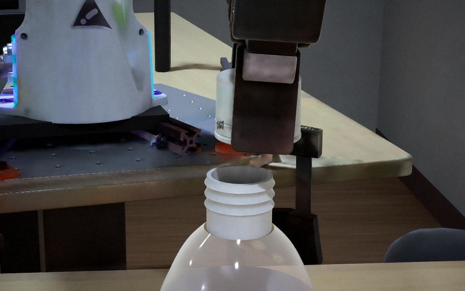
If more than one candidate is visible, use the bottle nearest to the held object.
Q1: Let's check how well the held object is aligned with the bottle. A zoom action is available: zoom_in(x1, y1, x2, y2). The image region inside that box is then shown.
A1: zoom_in(160, 60, 360, 260)
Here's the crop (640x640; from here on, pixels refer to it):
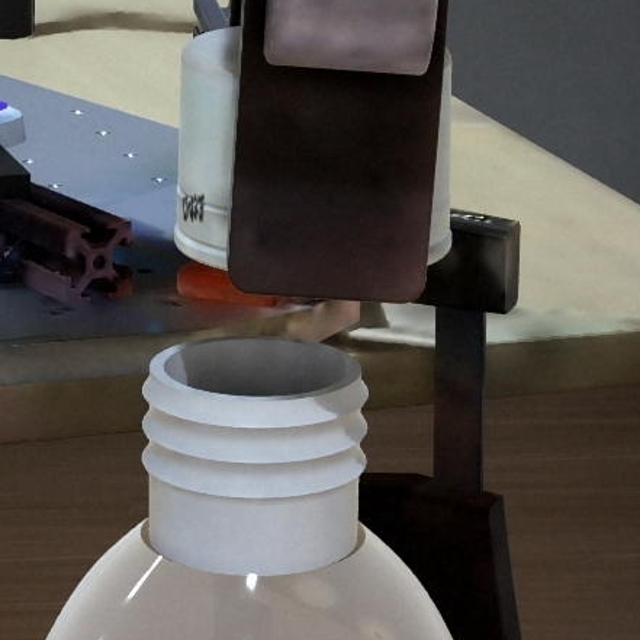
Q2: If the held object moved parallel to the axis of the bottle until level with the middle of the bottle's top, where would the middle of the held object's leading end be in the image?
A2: [309, 370]
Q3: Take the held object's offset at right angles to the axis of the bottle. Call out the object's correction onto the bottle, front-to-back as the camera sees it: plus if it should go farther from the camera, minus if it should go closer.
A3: +0.8 mm
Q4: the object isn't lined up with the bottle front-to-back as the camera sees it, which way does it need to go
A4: back, away from the camera
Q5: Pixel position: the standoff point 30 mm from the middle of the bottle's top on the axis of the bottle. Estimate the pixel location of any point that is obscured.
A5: [259, 118]
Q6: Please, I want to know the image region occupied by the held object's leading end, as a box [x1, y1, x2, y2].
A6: [173, 208, 451, 281]
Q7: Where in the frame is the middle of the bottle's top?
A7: [255, 367]
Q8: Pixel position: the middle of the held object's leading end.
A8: [312, 243]
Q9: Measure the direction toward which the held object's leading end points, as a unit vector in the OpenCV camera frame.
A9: [-0.01, 0.96, 0.27]
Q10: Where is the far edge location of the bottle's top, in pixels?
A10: [257, 335]
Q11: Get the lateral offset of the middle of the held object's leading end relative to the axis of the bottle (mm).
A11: 6.4 mm
